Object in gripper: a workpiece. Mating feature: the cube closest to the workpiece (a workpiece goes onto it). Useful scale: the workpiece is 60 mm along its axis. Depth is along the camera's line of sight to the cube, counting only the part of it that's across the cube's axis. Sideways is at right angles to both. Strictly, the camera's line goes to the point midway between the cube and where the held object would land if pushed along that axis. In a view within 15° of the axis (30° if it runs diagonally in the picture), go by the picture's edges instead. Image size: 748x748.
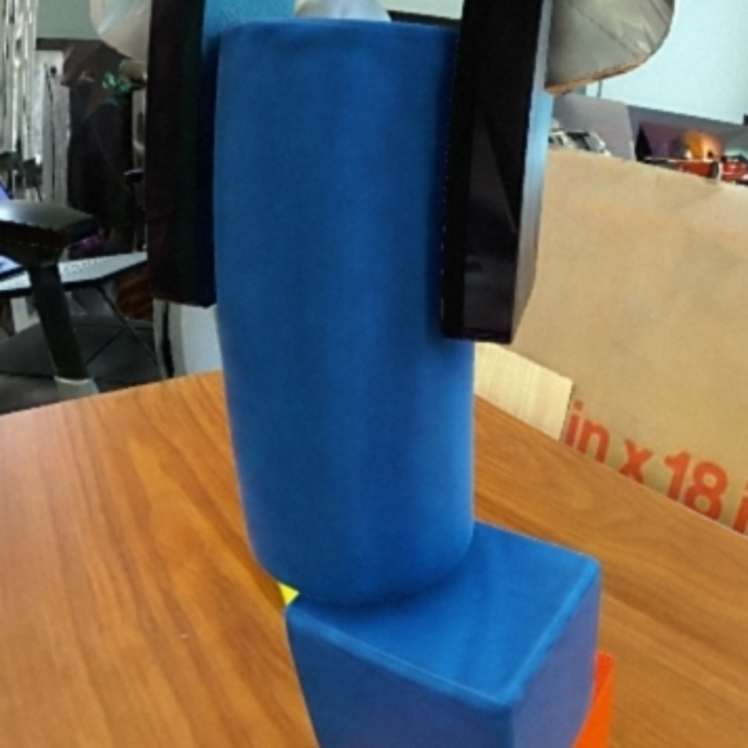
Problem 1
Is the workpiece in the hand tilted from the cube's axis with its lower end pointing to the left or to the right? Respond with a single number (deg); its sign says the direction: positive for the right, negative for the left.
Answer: 0
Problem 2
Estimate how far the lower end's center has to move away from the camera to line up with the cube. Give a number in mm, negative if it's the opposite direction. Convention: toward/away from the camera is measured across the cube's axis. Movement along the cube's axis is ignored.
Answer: -11.1
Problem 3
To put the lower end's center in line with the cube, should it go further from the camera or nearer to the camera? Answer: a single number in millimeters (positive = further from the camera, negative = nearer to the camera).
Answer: -11.1
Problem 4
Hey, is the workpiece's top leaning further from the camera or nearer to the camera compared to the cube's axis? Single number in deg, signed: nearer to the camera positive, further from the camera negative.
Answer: 1
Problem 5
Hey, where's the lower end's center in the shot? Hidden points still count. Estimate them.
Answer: [361, 528]
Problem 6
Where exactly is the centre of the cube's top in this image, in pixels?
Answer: [447, 583]
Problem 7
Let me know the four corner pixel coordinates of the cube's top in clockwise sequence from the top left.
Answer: [273, 605], [409, 492], [606, 554], [507, 710]
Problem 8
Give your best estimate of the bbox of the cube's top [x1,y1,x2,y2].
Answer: [273, 492, 606, 710]
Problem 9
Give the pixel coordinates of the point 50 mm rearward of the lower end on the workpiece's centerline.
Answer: [350, 124]
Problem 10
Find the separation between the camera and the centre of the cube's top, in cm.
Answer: 8.7 cm
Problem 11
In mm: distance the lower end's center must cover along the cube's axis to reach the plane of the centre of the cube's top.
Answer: 0.7 mm
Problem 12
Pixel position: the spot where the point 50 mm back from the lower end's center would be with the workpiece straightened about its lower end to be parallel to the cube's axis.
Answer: [353, 124]
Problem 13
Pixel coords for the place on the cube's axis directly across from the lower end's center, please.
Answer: [446, 578]
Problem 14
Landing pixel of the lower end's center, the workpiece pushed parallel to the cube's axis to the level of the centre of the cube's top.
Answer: [361, 533]
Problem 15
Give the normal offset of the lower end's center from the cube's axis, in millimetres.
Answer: 15.1 mm
